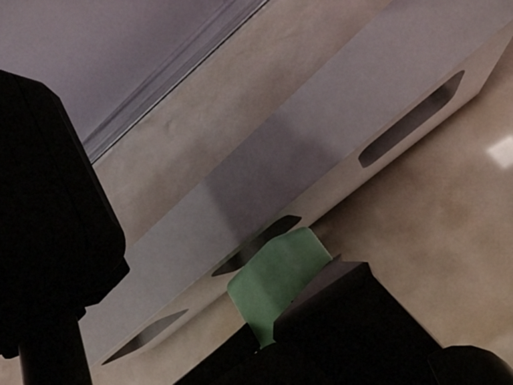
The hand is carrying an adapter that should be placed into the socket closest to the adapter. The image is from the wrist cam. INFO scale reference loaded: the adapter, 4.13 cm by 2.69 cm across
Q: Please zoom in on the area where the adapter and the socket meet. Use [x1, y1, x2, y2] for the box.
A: [170, 160, 330, 320]
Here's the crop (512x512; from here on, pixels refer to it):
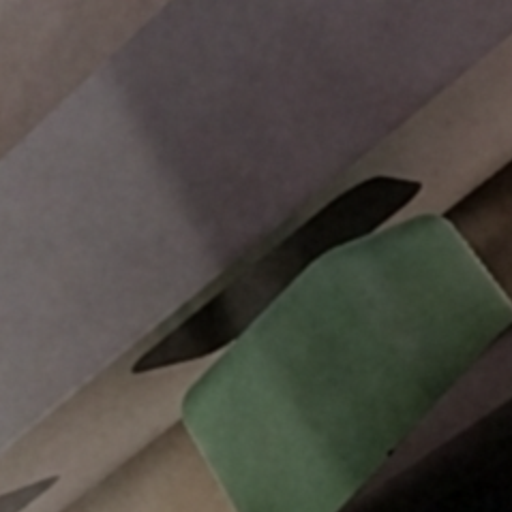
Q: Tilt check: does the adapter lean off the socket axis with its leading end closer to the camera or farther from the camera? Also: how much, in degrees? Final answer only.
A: 0°
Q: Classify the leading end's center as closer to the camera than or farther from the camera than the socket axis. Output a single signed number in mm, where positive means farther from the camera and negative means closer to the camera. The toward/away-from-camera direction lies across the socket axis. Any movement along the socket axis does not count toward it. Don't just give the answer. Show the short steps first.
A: Leading end at (301, 305), socket at (282, 276)
Gap along the axis ≈ 5.9 mm
Pushed straight in, it lands at (277, 268)
Its miss has a component of 8.8 px closer to the camera
Scale that way ≈ 1.55 px/mm
Offset = 8.8 / 1.55 = 5.7 mm
Answer: -5.7
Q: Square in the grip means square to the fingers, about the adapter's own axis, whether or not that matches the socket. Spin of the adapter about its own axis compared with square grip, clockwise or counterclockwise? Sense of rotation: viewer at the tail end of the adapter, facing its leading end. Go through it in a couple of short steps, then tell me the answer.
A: Across its leading end, its midline runs from (232, 335) to (360, 278)
Square in the fingers, that would run from (255, 315) to (340, 296)
So it's rolled about 20° counterclockwise
Answer: Counterclockwise
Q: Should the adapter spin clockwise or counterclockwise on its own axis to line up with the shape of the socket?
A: Clockwise
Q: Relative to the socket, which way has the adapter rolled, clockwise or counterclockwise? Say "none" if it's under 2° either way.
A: Counterclockwise
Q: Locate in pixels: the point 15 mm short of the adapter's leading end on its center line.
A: (366, 403)
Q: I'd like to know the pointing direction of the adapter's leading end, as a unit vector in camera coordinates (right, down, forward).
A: [-0.54, -0.76, 0.36]
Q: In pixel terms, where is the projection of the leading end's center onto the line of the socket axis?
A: (305, 311)
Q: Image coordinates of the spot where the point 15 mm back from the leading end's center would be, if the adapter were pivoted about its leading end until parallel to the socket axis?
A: (366, 403)
